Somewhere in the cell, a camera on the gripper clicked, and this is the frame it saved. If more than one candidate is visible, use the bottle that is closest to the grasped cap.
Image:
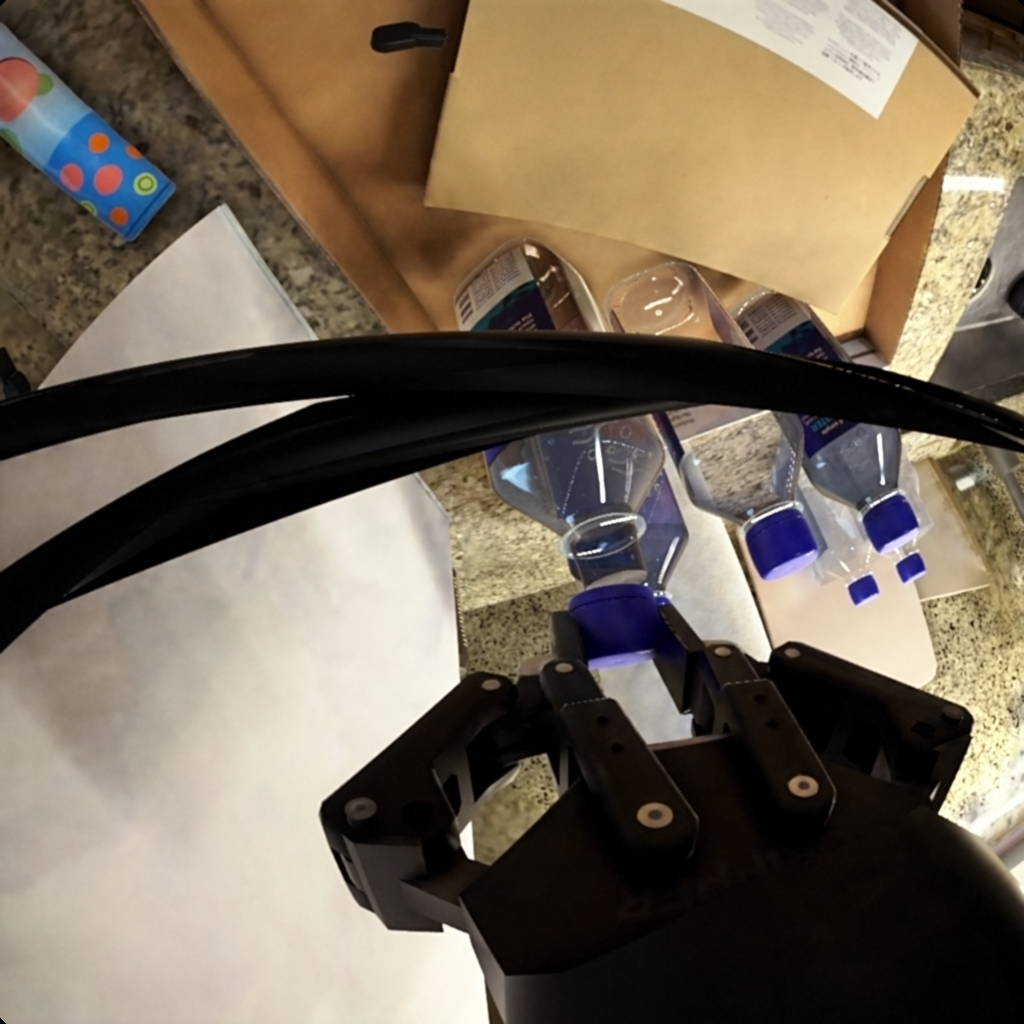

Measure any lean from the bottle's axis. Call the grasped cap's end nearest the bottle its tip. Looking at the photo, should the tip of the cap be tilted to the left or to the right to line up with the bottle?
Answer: To the left.
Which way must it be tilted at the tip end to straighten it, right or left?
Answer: left
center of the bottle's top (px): [616, 584]
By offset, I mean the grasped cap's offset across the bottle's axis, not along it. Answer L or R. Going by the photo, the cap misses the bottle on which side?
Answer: L
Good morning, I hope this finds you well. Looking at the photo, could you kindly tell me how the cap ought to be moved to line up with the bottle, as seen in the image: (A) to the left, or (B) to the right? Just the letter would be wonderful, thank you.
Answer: B
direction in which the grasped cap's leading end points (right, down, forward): [-0.06, -0.88, 0.46]
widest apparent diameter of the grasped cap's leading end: 87 px
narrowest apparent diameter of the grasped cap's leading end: 25 px
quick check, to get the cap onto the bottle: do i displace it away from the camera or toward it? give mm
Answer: away from the camera, 6.2 mm
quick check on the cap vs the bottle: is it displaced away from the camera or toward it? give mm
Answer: toward the camera, 6.2 mm
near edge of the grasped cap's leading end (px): [605, 584]
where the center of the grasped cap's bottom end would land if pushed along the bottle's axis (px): [605, 581]
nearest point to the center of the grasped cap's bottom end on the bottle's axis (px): [621, 599]
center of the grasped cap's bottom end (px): [610, 597]
